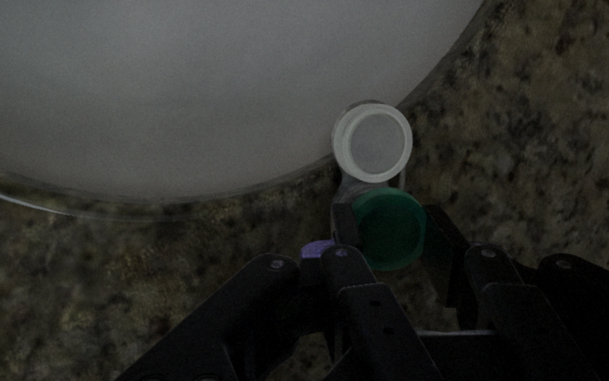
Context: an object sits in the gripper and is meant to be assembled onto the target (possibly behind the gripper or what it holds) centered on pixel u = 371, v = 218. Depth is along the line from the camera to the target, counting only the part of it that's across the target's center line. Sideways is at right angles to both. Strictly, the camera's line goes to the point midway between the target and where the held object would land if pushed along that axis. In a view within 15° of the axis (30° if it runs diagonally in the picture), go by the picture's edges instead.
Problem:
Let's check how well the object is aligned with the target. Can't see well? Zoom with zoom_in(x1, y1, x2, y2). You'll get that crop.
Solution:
zoom_in(330, 150, 450, 270)
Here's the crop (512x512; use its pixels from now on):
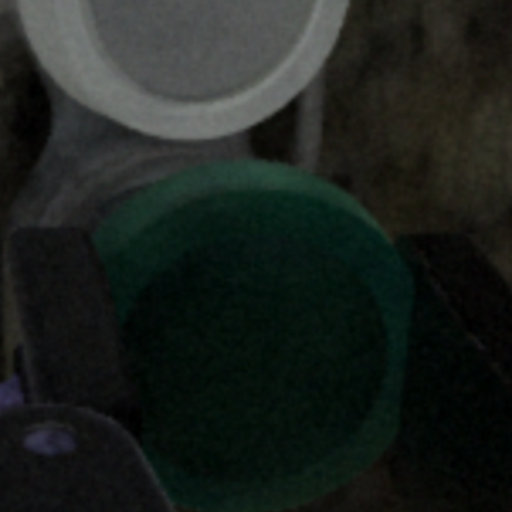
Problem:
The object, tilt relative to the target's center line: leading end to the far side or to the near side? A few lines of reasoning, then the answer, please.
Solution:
Leading end at [232, 318]
10 mm back along its center line: [253, 366]
If it were straight, that would be at [286, 351]
The difference has a component of 17.1 px to the near side
At about 9.97 px/mm, that's 17.1 / 9.97 = 1.7 mm
Its back end leans asin(1.7 / 10) = 10° that way, so its leading end points to the far side
Answer: far side
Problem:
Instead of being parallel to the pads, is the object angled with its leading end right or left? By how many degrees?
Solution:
0°
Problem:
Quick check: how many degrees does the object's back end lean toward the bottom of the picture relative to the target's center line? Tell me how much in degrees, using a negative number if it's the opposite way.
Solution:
15
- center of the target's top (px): [178, 292]
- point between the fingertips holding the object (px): [233, 321]
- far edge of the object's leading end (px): [362, 406]
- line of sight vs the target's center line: 30°
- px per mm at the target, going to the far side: 9.1
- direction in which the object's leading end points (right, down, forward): [-0.01, -0.33, 0.94]
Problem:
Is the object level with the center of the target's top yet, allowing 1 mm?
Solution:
no
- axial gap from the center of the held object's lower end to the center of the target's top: 10.3 mm
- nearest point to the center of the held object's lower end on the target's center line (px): [228, 323]
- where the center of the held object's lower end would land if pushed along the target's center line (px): [182, 288]
